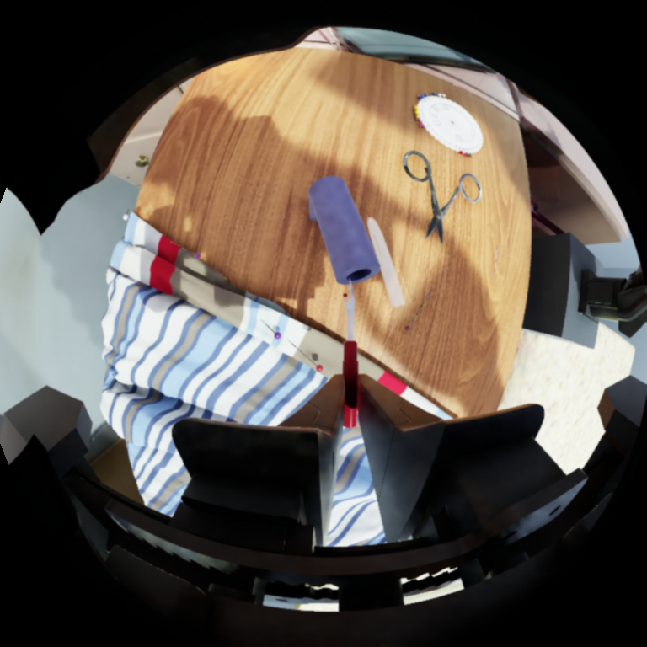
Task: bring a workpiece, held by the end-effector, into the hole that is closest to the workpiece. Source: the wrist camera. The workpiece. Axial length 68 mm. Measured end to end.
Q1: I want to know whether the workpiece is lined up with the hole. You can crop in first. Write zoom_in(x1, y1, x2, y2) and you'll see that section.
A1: zoom_in(300, 260, 400, 360)
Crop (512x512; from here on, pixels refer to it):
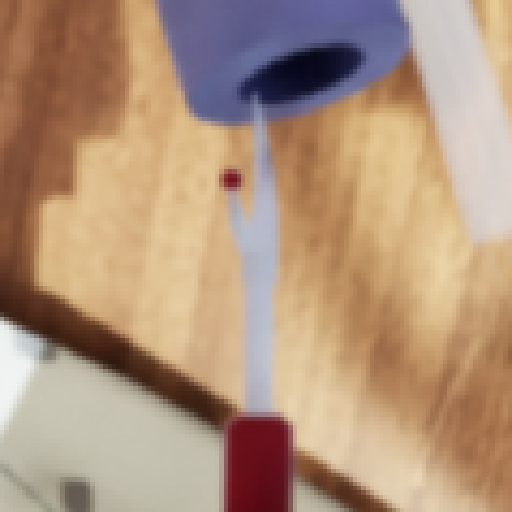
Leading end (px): (256,94)
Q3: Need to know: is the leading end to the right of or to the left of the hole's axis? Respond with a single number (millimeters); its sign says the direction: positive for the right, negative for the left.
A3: -4.2
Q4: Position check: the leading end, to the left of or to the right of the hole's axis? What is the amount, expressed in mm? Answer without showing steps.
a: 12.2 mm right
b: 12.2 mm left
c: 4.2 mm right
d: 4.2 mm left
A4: d
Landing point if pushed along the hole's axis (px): (253,86)
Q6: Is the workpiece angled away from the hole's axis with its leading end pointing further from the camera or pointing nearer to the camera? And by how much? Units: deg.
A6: Nearer, 8°
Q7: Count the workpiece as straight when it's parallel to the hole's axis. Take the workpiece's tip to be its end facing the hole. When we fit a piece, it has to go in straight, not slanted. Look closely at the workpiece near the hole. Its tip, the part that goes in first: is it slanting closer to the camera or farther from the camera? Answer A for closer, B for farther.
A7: A
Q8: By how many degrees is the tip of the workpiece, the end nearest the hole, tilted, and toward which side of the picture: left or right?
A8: 16° to the right
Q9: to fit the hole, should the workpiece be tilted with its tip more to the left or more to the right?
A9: left
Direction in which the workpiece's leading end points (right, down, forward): [-0.01, -1.00, 0.01]
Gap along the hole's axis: 0.7 mm
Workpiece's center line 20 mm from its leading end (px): (259,324)
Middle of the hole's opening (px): (300,75)
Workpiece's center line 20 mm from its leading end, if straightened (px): (323,312)
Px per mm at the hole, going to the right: 11.3
